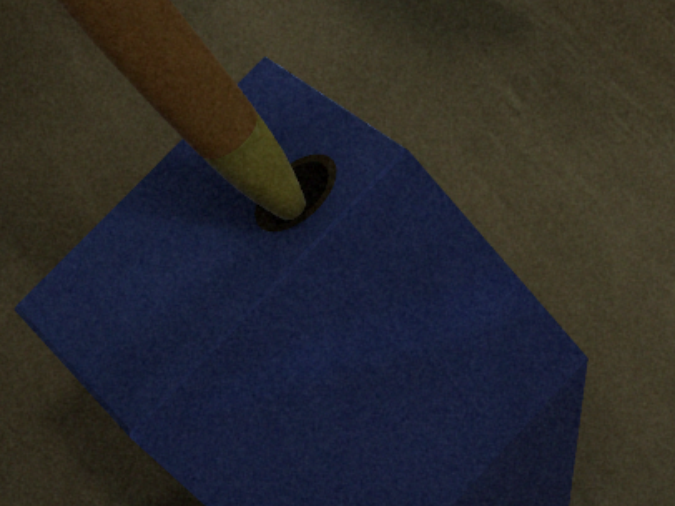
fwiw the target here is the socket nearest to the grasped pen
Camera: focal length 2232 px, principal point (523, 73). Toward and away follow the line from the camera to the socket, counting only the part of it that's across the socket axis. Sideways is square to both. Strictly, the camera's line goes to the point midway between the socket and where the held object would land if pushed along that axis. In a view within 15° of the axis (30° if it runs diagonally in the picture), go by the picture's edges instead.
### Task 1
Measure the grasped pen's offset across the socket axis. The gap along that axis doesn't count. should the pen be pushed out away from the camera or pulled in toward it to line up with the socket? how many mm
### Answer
pushed out away from the camera, 6 mm
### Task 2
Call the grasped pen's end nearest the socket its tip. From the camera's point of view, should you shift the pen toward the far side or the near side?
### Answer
The far side
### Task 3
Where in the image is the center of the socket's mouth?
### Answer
(295, 192)
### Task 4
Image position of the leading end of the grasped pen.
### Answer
(294, 209)
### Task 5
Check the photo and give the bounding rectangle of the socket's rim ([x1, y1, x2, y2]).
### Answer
[263, 161, 328, 223]
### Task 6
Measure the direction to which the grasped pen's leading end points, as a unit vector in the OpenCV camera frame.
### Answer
[0.49, 0.67, 0.57]
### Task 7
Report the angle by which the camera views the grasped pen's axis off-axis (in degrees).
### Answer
56°
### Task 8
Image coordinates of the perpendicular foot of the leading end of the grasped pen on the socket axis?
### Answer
(286, 183)
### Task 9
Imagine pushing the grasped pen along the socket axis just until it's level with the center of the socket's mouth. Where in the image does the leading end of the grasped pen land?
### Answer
(303, 219)
